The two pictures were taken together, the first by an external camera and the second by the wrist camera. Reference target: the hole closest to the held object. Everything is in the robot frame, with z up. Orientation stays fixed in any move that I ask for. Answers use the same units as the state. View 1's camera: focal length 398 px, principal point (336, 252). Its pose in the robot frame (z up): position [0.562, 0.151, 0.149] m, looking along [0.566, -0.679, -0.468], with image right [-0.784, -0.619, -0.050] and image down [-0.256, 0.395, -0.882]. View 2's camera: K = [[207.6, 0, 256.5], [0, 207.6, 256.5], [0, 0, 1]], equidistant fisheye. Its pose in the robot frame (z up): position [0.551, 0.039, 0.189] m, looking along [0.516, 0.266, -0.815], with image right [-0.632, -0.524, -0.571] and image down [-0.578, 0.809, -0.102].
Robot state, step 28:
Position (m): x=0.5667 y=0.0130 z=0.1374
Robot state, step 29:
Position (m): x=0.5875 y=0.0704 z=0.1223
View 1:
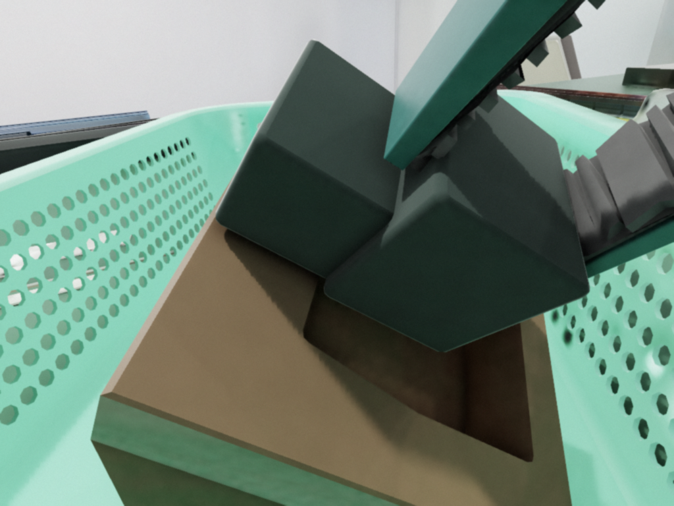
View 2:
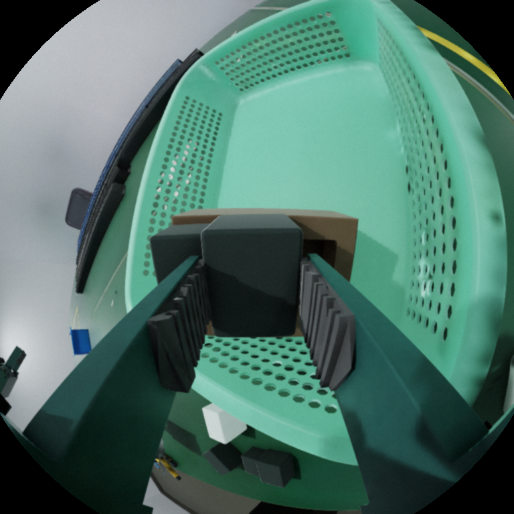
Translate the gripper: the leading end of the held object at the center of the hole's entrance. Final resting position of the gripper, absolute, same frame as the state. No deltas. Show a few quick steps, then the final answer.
Now at x=0.5875 y=0.0704 z=0.1223
Move by x=-0.0222 y=-0.0023 z=-0.0215
x: 0.5875 - 0.0222 = 0.5653
y: 0.0704 - 0.0023 = 0.0681
z: 0.1223 - 0.0215 = 0.1008
Final answer: x=0.5653 y=0.0681 z=0.1008
